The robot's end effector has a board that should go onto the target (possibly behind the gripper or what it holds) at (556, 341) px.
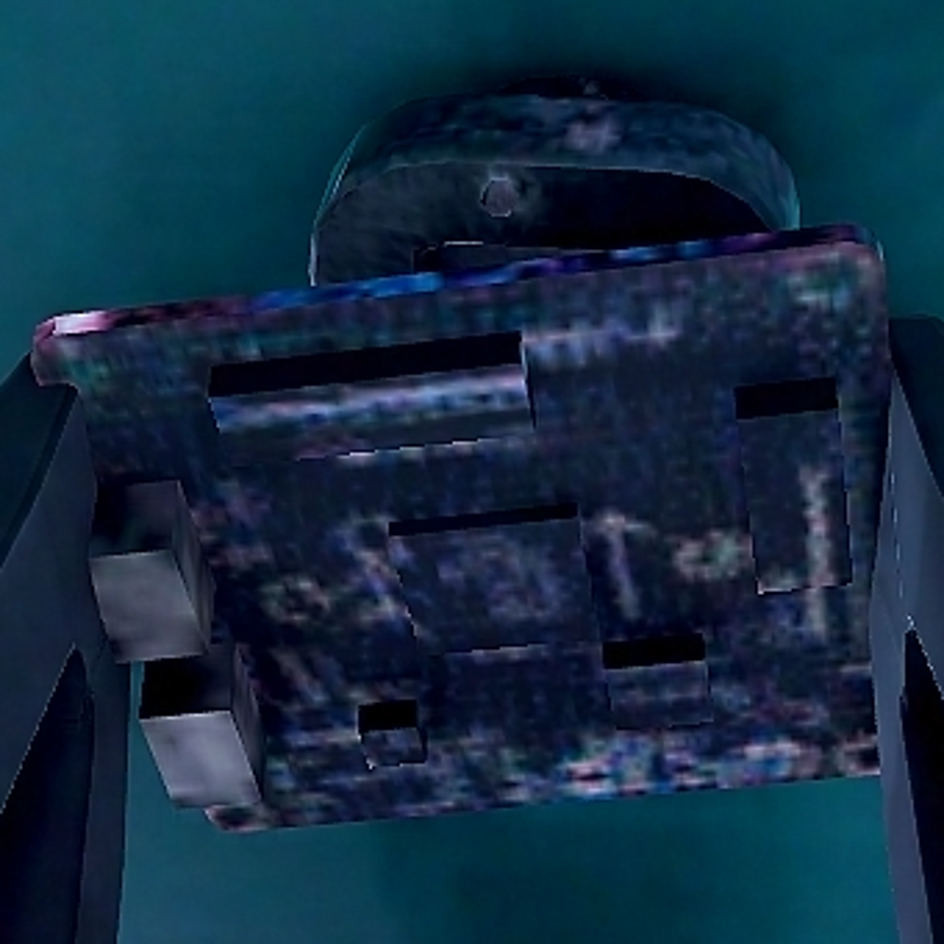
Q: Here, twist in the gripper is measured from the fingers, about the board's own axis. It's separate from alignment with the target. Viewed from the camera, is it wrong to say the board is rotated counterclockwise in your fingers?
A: No
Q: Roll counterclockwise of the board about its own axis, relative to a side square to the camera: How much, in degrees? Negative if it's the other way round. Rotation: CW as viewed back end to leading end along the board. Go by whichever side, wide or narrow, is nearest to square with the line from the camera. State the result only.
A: +8.0
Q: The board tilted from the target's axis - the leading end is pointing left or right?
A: left
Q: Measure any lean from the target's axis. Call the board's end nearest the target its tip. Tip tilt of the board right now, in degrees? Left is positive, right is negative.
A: +10.4°
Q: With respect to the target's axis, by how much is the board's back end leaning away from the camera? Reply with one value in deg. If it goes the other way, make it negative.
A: +0.8
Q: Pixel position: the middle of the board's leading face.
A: [506, 544]
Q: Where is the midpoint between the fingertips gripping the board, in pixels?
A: [489, 425]
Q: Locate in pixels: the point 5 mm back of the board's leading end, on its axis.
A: [507, 622]
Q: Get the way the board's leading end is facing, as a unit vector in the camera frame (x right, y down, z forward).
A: [0.01, -0.72, 0.69]
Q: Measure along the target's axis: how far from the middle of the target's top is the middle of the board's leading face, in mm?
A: 15 mm
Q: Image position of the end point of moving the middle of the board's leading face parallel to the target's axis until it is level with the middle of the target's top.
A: [553, 343]
